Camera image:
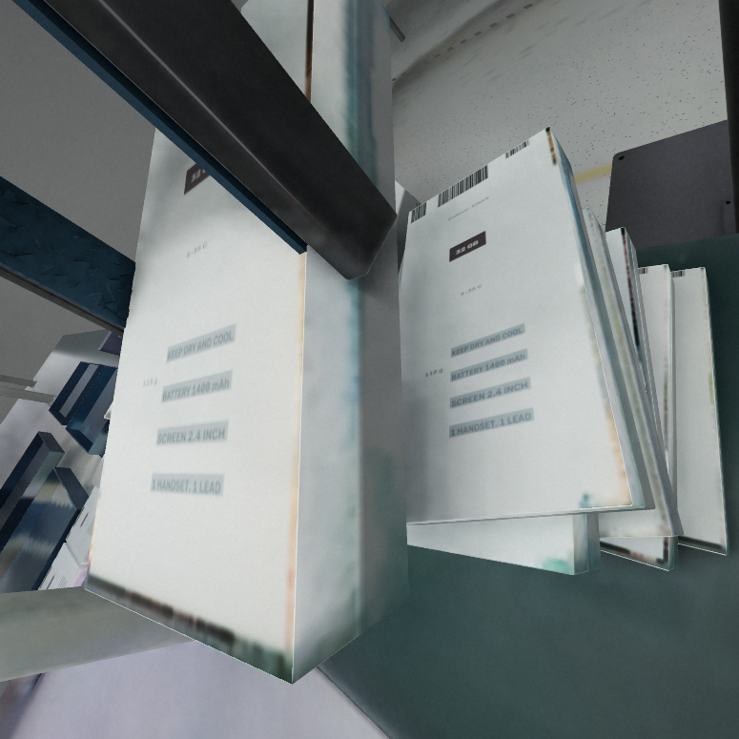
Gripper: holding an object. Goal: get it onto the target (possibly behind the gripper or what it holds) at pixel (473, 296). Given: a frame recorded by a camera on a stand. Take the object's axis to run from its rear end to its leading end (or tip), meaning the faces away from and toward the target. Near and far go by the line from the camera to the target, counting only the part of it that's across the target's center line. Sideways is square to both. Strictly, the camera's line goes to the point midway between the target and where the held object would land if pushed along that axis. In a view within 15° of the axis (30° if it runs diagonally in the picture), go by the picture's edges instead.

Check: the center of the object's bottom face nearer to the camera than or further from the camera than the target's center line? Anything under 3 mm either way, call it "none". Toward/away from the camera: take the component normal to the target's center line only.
Further

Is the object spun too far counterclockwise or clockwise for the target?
Clockwise

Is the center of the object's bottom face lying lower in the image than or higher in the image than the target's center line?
Lower

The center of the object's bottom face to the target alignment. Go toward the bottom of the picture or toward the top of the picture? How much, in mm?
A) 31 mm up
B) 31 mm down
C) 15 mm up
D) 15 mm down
A

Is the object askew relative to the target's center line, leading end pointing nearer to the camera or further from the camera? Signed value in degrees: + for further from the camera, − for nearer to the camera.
12

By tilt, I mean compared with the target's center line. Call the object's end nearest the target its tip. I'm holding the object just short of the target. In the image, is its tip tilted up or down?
Up

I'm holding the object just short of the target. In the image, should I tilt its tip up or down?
Down

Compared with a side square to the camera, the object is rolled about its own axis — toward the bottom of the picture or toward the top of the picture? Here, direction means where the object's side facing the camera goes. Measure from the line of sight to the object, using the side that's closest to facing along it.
Up

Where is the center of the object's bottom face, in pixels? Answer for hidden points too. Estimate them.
[291, 286]

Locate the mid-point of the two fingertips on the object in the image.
[247, 292]

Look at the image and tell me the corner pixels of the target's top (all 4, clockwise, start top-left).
[407, 210], [550, 124], [635, 507], [371, 526]

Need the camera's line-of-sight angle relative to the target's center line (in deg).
47°

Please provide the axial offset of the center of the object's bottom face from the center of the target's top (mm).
54 mm

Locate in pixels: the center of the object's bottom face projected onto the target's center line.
[365, 210]

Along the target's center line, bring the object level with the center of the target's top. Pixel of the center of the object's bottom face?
[414, 349]
